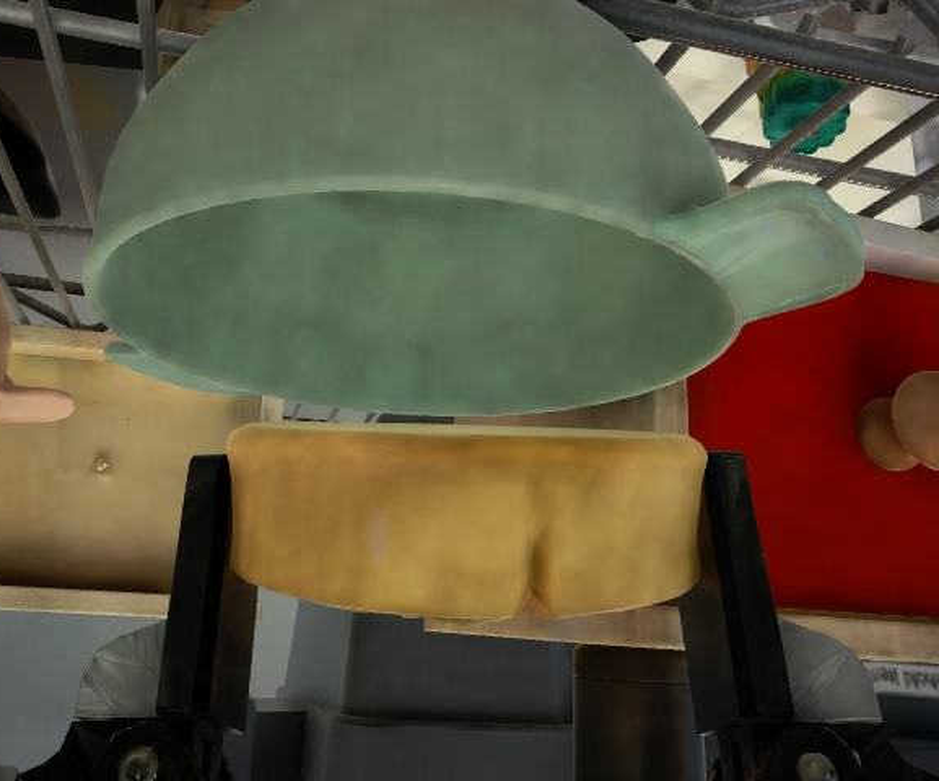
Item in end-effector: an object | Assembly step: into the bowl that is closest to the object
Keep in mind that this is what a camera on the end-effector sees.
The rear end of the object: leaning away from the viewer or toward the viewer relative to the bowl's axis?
away

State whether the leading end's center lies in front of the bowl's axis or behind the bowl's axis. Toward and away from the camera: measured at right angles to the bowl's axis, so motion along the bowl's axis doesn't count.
in front

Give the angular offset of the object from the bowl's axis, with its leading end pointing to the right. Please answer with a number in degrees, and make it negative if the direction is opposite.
-1

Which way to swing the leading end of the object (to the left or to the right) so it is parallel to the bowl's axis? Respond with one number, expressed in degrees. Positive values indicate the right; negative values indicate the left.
1
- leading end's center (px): (464, 428)
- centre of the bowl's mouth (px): (410, 337)
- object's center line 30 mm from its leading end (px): (459, 617)
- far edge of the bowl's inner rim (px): (413, 410)
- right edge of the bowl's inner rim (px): (711, 350)
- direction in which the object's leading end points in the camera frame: [0.03, -1.00, 0.02]
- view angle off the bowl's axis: 71°
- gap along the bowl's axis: 22.3 mm
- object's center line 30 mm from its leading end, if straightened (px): (457, 622)
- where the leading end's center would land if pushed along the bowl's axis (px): (468, 297)
